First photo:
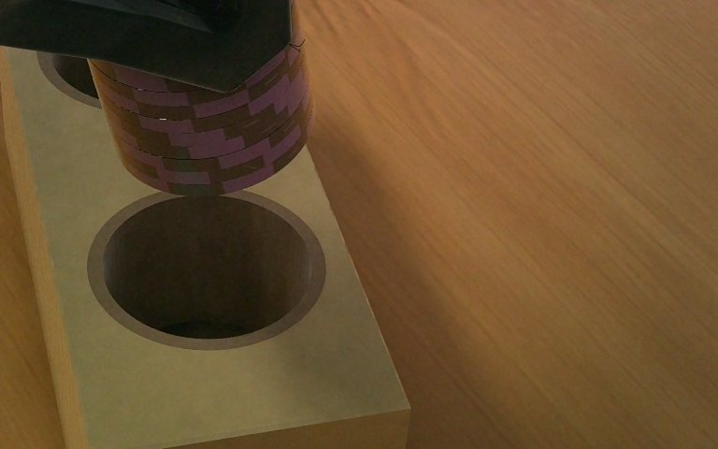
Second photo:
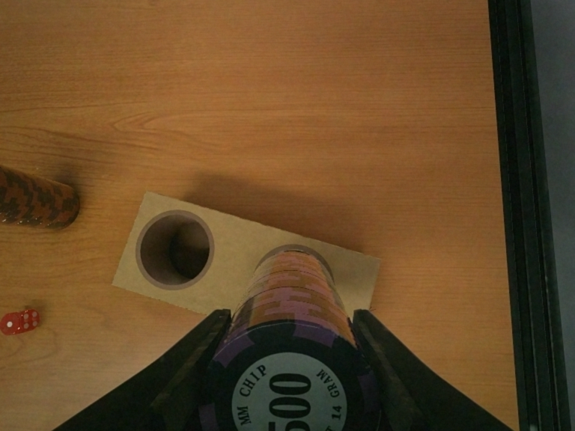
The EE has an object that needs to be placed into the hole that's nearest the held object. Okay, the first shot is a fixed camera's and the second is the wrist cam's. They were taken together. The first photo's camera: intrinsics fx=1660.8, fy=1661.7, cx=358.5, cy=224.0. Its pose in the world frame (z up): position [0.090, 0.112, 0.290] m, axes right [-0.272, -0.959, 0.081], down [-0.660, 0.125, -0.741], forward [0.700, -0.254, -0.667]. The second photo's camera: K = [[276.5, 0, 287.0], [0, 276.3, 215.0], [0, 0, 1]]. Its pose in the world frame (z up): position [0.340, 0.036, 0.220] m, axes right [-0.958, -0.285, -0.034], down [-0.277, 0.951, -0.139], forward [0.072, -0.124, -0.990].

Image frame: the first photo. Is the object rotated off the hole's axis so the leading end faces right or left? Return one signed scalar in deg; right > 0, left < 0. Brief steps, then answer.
Leading end at (213,120)
10 mm back along its center line: (205,83)
If it were straight, that would be at (215,79)
The difference has a component of 9.7 px left
At about 5.27 px/mm, that's 9.7 / 5.27 = 1.8 mm
Its tail end leans asin(1.8 / 10) = 10° that way, so its leading end points right
=> 10
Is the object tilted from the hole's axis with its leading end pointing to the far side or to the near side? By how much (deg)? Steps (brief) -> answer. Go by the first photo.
Leading end at (213,120)
10 mm back along its center line: (205,83)
If it were straight, that would be at (215,79)
The difference has a component of 3.7 px to the near side
At about 3.19 px/mm, that's 3.7 / 3.19 = 1.2 mm
Its tail end leans asin(1.2 / 10) = 7° that way, so its leading end points to the far side
=> Far side, 7°
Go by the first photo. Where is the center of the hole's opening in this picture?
(207,263)
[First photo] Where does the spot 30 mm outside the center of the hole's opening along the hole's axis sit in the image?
(210,153)
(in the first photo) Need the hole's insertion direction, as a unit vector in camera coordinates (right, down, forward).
[-0.08, 0.74, 0.67]
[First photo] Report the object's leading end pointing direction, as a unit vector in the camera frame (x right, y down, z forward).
[0.10, 0.65, 0.75]
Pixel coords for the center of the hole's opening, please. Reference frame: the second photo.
(292,285)
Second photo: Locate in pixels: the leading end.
(291,293)
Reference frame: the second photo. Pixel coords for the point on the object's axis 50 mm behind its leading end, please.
(290,357)
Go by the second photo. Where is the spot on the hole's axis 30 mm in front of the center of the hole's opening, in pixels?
(292,292)
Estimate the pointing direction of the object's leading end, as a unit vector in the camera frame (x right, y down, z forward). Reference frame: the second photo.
[0.02, -0.08, 1.00]
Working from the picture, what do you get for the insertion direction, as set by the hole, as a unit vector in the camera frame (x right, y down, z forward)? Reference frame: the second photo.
[0.03, 0.14, 0.99]
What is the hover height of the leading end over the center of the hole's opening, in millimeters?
38.2 mm
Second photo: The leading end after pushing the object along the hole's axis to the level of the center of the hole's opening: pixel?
(292,284)
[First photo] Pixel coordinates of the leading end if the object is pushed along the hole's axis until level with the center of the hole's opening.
(209,262)
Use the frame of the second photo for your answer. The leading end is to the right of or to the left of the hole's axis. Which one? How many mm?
0.0 mm
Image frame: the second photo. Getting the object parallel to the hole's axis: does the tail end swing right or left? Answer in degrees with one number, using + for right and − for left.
-1
